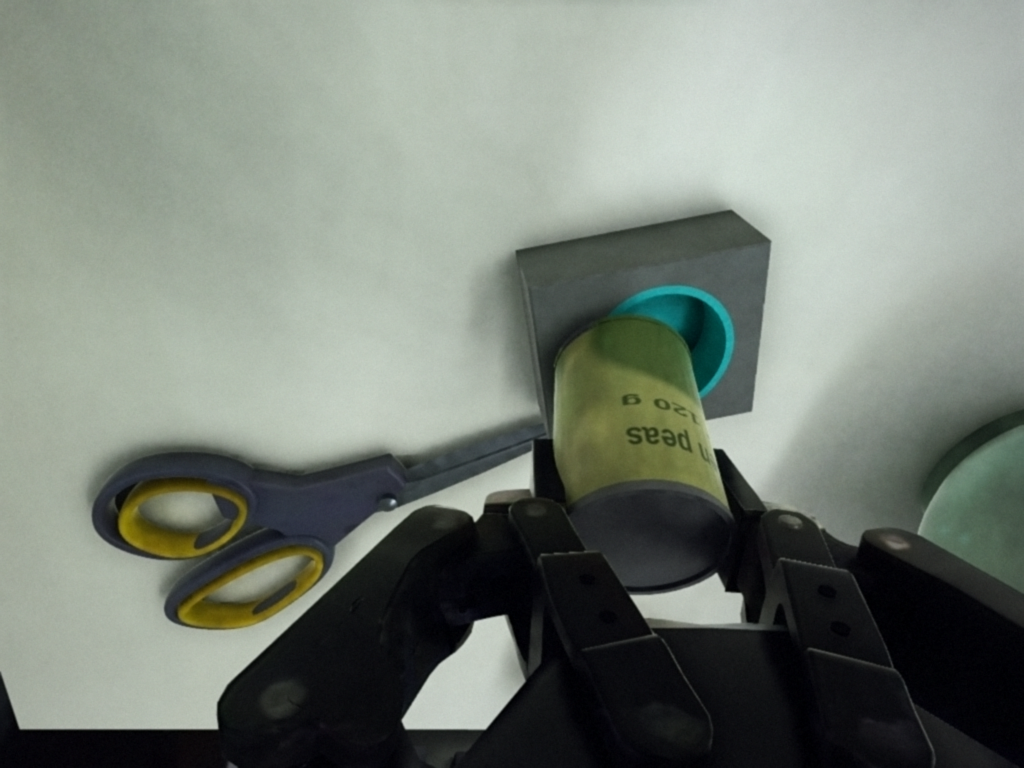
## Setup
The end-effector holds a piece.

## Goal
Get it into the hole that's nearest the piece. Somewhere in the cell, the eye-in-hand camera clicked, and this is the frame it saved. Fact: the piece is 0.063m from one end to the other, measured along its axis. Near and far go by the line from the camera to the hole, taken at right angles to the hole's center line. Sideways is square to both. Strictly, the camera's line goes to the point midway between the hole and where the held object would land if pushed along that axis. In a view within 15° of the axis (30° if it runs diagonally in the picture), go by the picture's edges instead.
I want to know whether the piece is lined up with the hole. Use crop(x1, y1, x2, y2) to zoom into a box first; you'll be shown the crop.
crop(380, 210, 760, 590)
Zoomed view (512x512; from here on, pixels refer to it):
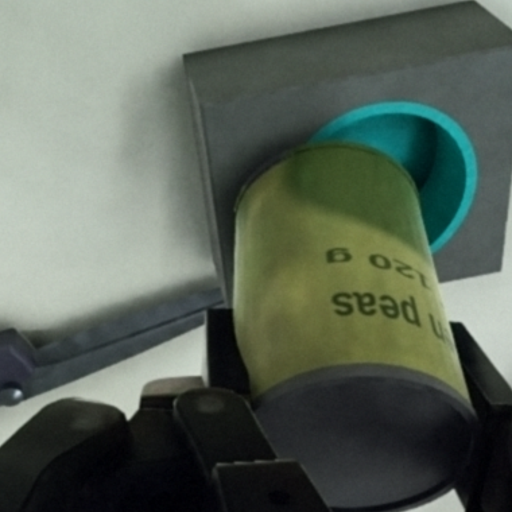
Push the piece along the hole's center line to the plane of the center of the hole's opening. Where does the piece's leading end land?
(319, 205)
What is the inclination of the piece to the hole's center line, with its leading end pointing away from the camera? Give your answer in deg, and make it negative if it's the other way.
-1
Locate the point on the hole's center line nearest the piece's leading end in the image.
(385, 210)
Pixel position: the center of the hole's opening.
(377, 197)
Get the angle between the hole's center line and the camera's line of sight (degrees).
38°
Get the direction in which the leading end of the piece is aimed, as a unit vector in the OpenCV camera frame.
[0.04, -0.67, 0.74]
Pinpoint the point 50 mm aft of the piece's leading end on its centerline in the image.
(350, 396)
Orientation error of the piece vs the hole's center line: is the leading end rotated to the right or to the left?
Right
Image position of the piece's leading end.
(325, 218)
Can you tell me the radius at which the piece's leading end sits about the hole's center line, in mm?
14 mm
